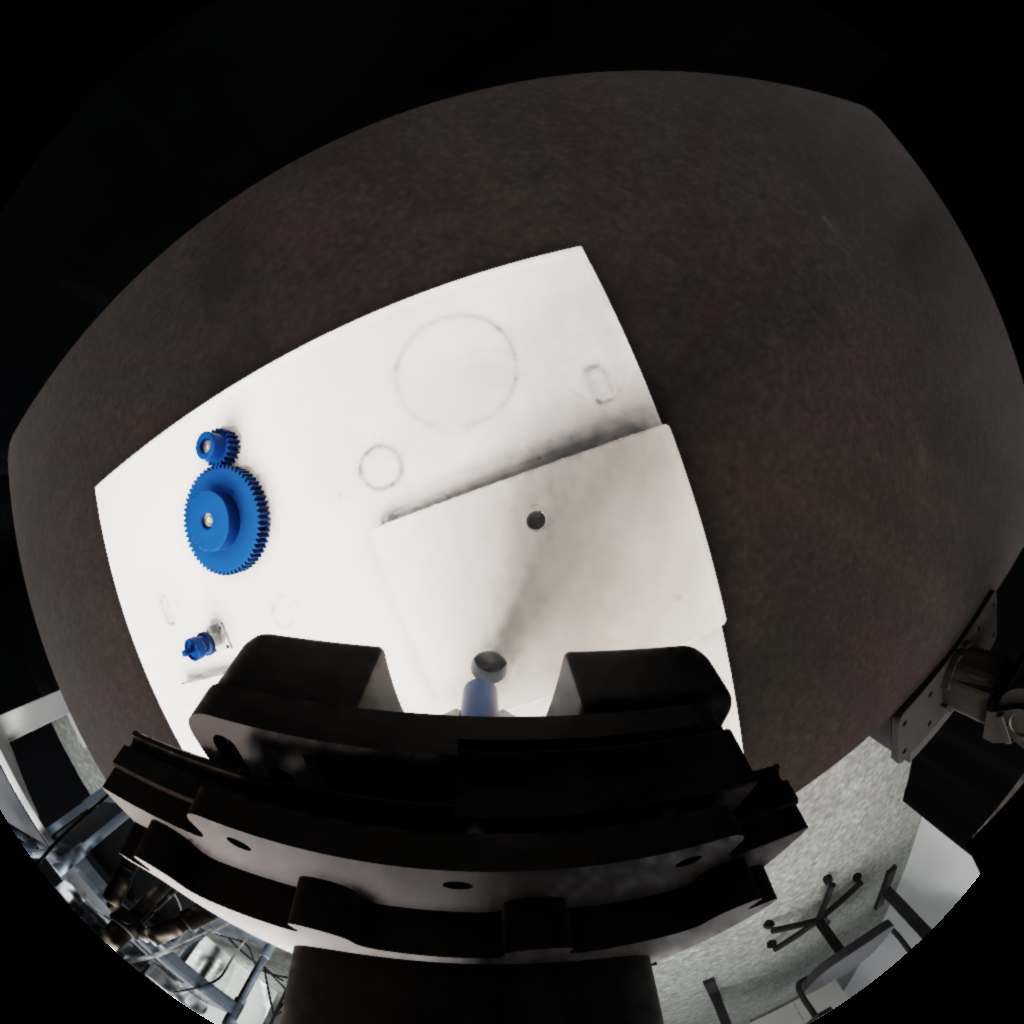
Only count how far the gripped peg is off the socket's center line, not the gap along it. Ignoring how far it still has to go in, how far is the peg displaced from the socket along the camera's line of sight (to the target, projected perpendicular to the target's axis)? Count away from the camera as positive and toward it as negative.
+8.4 mm

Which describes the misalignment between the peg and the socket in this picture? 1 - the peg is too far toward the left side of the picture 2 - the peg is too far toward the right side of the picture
1

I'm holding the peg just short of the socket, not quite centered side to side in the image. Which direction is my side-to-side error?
Leftward.

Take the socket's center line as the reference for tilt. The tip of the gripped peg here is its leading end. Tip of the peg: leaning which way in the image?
Left

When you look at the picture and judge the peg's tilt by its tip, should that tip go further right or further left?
The tip should go further right.
